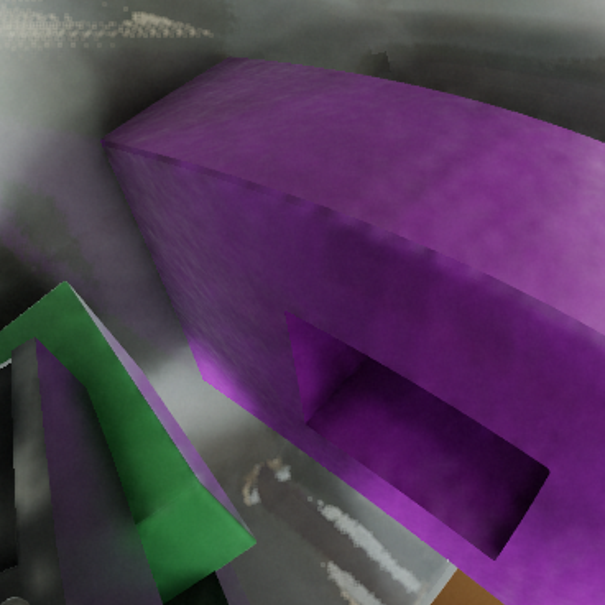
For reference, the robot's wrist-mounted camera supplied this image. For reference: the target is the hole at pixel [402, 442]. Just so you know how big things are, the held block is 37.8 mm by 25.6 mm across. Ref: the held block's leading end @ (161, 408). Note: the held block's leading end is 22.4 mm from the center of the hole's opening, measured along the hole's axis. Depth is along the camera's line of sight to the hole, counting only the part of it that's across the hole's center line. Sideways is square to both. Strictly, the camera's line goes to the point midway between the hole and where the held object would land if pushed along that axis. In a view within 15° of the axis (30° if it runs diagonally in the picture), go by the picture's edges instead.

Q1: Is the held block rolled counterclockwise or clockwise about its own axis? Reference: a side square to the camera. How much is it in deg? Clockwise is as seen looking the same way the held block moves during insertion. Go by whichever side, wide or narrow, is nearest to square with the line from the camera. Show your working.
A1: Across its leading end, its midline runs from (106, 327) to (234, 517)
Square to the camera, that would run from (79, 299) to (242, 519)
So it's rolled about 36° counterclockwise
Answer: counterclockwise, 36 degrees
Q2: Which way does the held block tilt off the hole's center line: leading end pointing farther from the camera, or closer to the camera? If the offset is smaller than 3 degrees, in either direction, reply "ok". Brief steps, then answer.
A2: If it were straight, the held block would be seen about 79° from end-on
It's seen about 93° from end-on
Its back end leans 93 - 79 = 14° farther from the camera, so its leading end points closer to the camera
Answer: closer
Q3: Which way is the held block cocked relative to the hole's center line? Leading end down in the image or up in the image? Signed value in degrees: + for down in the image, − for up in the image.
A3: 8
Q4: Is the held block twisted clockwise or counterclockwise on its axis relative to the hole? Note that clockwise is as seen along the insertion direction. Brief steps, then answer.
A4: Across its leading end, its midline runs from (106, 327) to (234, 517)
Matched to the hole, that would run from (108, 330) to (232, 515)
So it's rolled about 2° clockwise
Answer: clockwise
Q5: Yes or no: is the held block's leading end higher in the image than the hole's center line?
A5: yes
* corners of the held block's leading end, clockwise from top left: (64, 278), (140, 368), (258, 542), (199, 481)
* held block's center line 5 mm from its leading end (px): (132, 430)
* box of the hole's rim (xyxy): [283, 309, 551, 561]
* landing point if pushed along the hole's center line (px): (271, 306)
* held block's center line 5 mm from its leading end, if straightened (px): (134, 433)
